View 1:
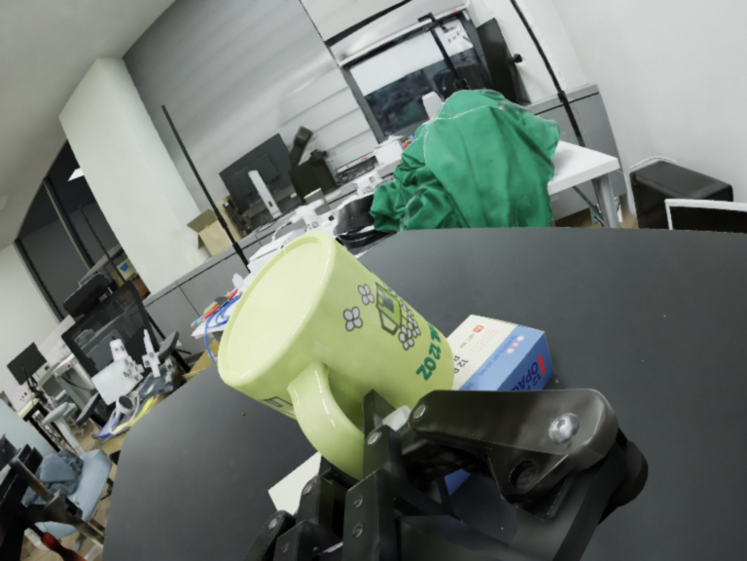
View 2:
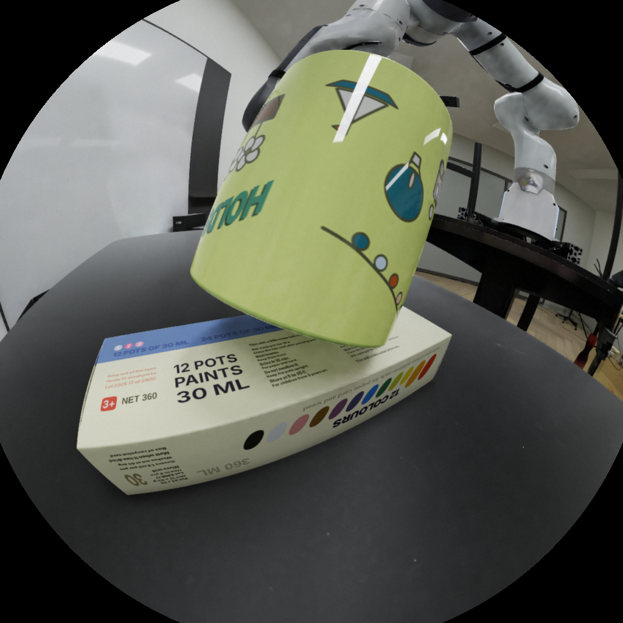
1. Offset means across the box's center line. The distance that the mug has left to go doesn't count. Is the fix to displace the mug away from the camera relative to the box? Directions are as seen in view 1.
No
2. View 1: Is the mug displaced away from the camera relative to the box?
Yes
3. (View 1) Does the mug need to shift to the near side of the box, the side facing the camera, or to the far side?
near
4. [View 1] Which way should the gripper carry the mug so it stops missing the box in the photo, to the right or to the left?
It should carry it to the left.
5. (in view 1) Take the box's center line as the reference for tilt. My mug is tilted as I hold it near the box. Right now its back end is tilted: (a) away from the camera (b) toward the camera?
b
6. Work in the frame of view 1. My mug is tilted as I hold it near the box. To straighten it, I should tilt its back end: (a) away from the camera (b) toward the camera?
a
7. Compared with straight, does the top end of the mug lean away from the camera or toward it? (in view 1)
toward
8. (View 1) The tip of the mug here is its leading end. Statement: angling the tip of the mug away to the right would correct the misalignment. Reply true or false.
false
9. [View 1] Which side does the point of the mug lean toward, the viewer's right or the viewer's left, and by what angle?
The viewer's right, 18°
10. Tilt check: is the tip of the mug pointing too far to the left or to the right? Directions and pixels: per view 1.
right
